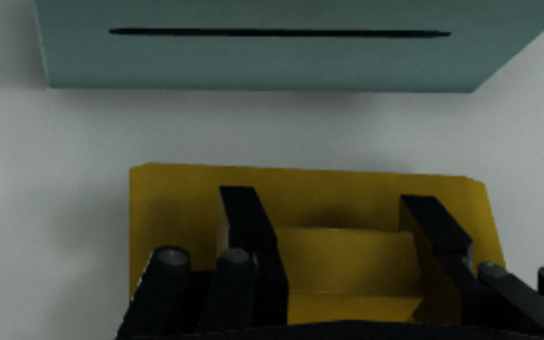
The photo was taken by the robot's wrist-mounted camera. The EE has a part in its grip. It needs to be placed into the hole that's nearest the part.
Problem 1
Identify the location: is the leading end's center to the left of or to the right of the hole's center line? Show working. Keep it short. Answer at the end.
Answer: Leading end at (304, 172), hole at (277, 32)
Gap along the axis ≈ 27.0 mm
Pushed straight in, it lands at (291, 41)
Its miss has a component of 12.2 px to the right
Scale that way ≈ 4.76 px/mm
Offset = 12.2 / 4.76 = 2.6 mm
=> right
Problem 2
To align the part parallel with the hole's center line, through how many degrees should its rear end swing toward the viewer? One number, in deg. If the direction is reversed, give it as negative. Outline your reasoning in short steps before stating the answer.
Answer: If it were straight, the part would be seen about 79° from end-on
It's seen about 67° from end-on
Its rear end leans 79 - 67 = 12° toward the viewer, so its leading end points away from the viewer
=> -12
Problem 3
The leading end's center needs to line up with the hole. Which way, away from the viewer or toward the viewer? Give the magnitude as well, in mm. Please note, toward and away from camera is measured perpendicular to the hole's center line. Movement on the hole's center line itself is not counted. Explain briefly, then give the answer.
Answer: Leading end at (304, 172), hole at (277, 32)
Gap along the axis ≈ 27.0 mm
Pushed straight in, it lands at (291, 41)
Its miss has a component of 9.6 px away from the viewer
Scale that way ≈ 1.49 px/mm
Offset = 9.6 / 1.49 = 6.4 mm
=> toward, 6.4 mm
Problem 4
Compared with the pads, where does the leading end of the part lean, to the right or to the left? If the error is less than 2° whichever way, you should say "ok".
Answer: ok
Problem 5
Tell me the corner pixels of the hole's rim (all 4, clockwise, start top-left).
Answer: (108, 27), (453, 30), (446, 38), (108, 35)
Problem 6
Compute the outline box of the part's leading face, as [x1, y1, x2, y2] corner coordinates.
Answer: [129, 161, 484, 184]
